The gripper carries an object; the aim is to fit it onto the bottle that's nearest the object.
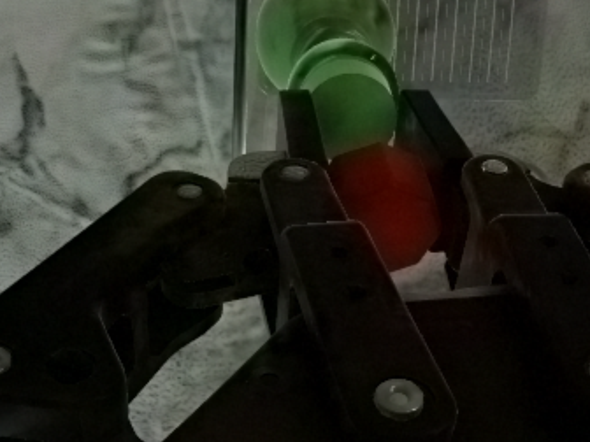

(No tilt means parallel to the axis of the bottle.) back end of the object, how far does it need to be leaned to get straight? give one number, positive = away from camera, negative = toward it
-14°

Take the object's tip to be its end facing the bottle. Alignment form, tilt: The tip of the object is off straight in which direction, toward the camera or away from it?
The tip is off straight by 14° toward the camera.

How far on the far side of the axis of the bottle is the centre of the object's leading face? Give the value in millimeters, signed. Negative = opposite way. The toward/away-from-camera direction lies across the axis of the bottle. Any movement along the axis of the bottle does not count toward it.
9.2

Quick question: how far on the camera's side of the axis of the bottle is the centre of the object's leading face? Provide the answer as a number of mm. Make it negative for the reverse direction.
-9.2
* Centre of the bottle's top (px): (350, 119)
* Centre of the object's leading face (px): (372, 192)
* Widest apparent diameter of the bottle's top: 96 px
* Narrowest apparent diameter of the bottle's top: 90 px
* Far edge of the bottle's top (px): (362, 161)
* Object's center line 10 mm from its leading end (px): (380, 223)
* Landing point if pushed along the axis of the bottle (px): (361, 155)
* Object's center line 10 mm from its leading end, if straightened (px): (378, 213)
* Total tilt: 14°
